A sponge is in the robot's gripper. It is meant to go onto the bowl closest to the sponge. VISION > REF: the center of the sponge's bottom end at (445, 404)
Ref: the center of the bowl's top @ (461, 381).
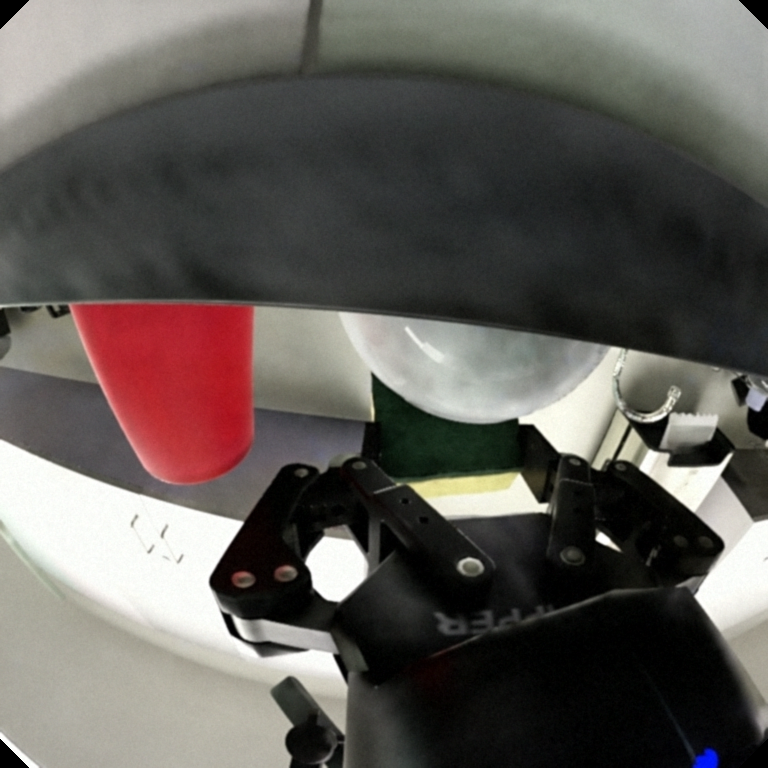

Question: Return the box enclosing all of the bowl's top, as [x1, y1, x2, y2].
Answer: [390, 351, 529, 423]
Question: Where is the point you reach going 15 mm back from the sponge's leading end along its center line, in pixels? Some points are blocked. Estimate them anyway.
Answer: (440, 422)
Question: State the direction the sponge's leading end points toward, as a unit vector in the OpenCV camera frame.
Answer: [0.04, -0.70, -0.71]
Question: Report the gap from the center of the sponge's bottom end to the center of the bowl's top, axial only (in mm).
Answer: 18.7
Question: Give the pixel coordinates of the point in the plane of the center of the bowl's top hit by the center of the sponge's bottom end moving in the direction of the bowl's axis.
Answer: (452, 370)
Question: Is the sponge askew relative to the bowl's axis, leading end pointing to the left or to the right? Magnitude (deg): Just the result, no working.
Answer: 3° right
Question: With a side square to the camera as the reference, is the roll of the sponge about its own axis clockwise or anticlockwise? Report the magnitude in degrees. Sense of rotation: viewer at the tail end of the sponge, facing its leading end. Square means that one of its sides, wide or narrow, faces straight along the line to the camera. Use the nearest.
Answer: 21° clockwise
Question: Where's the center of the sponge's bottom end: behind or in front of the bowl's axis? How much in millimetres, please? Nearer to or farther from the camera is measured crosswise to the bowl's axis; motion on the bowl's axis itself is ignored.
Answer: 9.8 mm behind
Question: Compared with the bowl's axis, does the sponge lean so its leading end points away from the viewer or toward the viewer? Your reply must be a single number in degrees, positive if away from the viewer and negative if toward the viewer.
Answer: -16
